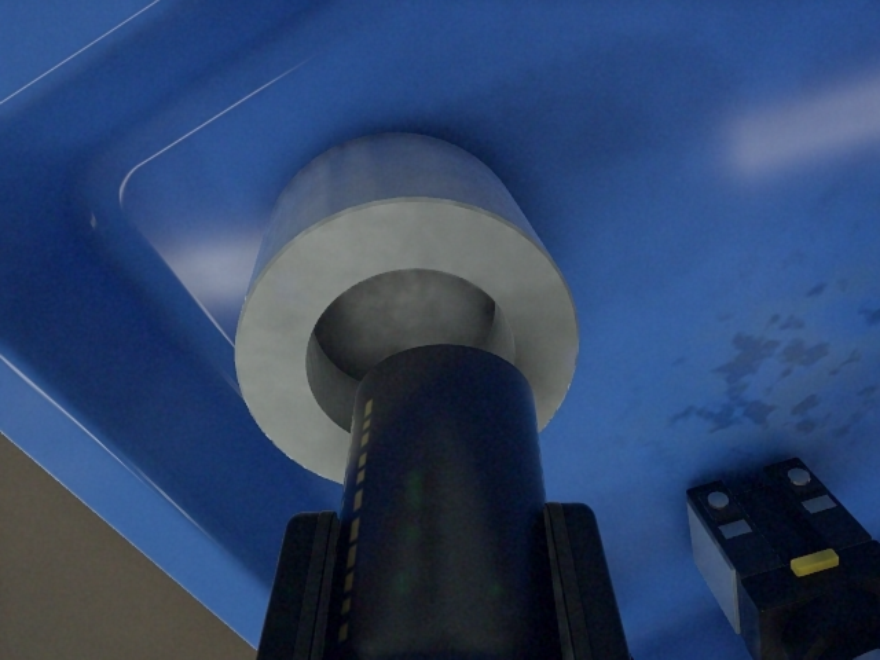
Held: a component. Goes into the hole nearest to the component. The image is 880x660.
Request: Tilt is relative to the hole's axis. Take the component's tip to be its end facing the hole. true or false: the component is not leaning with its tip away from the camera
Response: true
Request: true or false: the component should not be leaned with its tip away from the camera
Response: false
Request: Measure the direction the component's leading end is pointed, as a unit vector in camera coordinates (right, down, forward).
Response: [0.01, -0.68, 0.73]
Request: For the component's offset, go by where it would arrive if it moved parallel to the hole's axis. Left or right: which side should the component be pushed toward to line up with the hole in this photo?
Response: left
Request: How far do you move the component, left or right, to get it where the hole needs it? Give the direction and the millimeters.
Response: 4.3 mm left
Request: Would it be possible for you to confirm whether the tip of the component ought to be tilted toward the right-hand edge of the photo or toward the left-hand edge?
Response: It ought to be tilted toward the left-hand edge.
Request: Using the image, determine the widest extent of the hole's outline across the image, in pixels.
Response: 210 px
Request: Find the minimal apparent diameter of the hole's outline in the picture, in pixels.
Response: 177 px
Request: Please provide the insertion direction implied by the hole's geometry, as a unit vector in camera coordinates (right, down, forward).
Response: [-0.12, -0.49, 0.86]
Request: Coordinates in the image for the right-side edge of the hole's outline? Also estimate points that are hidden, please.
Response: (514, 345)
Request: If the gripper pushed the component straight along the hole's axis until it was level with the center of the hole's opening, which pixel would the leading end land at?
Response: (441, 389)
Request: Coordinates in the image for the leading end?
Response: (444, 403)
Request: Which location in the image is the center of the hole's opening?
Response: (412, 364)
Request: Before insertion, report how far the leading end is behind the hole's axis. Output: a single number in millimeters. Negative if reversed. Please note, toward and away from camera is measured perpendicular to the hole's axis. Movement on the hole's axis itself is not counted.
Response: 6.3
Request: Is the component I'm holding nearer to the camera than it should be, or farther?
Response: It's farther than it should be.
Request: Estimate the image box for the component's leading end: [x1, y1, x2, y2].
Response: [355, 339, 533, 457]
